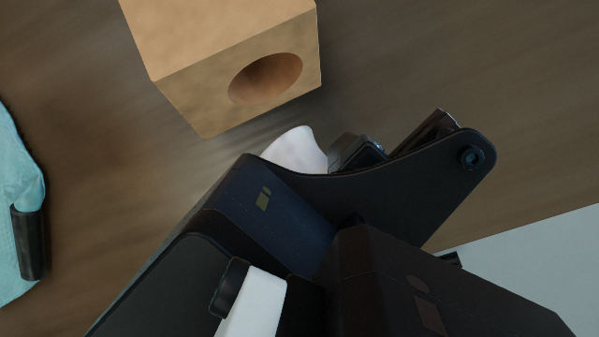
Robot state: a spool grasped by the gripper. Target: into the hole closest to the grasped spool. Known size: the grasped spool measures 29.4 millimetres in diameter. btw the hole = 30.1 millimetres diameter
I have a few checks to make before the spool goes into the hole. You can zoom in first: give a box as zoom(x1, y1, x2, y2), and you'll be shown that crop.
zoom(150, 0, 360, 210)
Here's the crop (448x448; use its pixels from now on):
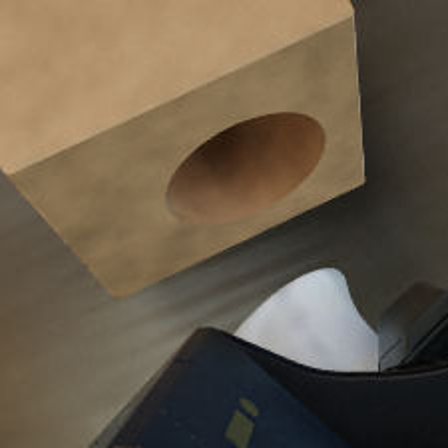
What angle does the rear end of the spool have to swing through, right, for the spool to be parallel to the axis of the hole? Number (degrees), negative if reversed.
-14
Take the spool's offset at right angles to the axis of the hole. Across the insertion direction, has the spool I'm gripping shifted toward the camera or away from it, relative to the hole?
It has shifted away from the camera.
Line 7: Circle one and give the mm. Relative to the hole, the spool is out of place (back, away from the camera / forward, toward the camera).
Back, away from the camera, 19 mm
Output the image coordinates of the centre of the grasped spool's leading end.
(280,324)
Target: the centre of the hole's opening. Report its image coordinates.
(247,172)
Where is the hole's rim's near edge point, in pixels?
(227,128)
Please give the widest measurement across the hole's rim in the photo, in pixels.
174
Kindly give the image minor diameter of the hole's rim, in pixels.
88
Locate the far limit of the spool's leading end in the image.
(292,345)
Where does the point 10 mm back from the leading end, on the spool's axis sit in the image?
(314,363)
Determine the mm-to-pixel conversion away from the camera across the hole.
2.9
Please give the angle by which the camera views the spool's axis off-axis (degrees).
71
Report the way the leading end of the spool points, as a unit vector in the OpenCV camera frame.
[-0.63, -0.72, 0.28]
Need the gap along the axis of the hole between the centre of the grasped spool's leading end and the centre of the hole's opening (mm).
21
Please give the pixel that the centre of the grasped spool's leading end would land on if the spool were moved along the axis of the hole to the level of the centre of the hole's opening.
(236,233)
